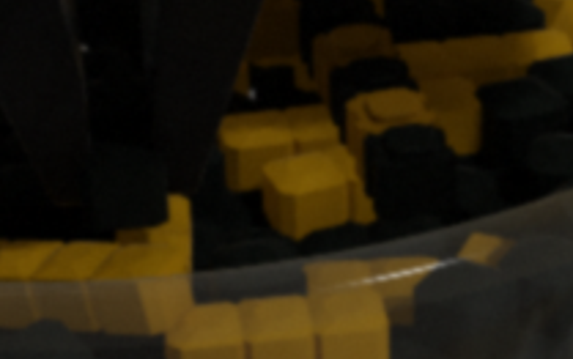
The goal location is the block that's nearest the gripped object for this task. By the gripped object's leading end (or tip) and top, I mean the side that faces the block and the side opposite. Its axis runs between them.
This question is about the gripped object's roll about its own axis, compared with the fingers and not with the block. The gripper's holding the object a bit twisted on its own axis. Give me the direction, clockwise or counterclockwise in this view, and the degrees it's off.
Clockwise, 2°
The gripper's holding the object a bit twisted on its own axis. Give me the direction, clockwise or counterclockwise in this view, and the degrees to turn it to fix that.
Counterclockwise, 2°
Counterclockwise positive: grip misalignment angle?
-2°
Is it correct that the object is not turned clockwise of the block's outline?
Yes
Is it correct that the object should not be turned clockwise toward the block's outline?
No
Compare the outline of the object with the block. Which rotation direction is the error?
Counterclockwise
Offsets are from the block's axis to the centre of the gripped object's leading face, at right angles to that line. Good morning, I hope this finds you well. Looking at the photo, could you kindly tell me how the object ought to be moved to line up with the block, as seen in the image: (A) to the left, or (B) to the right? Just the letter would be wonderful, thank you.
B
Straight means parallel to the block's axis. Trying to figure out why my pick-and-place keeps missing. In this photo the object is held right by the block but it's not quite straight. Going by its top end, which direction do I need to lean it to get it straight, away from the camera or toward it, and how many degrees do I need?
Toward the camera, 7°
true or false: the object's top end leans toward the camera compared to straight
false
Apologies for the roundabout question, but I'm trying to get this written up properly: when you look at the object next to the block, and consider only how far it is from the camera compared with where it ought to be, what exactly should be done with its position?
Move it farther from the camera
